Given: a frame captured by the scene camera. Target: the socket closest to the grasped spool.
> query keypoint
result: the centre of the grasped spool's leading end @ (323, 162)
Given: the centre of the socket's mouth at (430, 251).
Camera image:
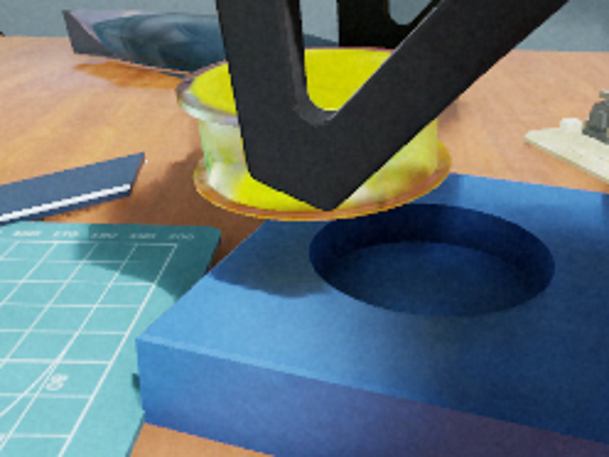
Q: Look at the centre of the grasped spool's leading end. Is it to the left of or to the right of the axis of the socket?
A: left
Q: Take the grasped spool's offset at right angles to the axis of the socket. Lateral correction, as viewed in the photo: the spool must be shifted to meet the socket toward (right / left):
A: Right
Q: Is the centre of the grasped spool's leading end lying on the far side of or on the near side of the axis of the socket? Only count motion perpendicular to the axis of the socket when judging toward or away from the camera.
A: near side
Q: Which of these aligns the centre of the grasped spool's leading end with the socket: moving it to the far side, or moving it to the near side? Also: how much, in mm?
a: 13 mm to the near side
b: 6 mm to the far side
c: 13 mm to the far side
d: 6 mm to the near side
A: b
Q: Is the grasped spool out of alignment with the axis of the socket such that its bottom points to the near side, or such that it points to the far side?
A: far side
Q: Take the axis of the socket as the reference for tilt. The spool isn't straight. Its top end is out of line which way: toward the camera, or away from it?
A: toward
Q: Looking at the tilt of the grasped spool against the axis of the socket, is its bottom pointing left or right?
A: right
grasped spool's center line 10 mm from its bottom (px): (320, 112)
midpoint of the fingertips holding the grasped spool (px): (337, 133)
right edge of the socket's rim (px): (552, 255)
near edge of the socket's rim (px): (438, 316)
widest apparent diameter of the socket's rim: 246 px
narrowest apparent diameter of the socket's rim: 112 px
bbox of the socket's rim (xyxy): [309, 203, 554, 316]
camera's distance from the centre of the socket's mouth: 15.1 cm
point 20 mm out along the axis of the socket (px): (436, 161)
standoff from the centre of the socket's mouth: 21 mm
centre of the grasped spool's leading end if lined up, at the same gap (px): (436, 155)
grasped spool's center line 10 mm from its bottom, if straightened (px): (323, 112)
